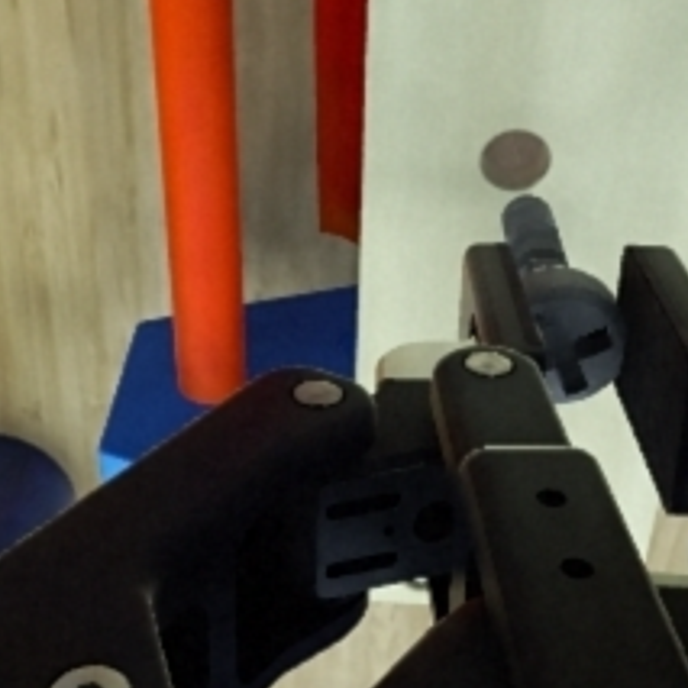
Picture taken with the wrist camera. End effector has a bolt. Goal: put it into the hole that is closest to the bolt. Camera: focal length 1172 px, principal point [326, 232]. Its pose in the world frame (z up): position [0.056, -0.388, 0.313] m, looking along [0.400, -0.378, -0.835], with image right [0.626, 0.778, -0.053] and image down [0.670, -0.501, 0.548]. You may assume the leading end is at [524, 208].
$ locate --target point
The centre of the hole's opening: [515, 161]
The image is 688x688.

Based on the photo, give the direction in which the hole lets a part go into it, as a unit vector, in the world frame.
[0.00, 0.00, -1.00]
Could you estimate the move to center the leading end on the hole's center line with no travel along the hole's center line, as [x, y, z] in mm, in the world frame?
[-4.1, 1.8, 0.0]
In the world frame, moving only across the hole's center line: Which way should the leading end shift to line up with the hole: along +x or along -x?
-x
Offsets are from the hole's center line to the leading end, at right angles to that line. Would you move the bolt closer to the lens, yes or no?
Yes
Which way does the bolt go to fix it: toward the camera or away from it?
Toward the camera, 4.5 mm.
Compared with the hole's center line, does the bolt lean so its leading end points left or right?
Left
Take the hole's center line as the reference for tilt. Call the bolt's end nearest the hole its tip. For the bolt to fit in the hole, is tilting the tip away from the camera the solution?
No
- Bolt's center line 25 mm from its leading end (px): [540, 272]
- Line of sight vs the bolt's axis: 25°
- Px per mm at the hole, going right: 5.5
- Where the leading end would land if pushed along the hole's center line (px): [520, 181]
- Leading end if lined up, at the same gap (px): [519, 187]
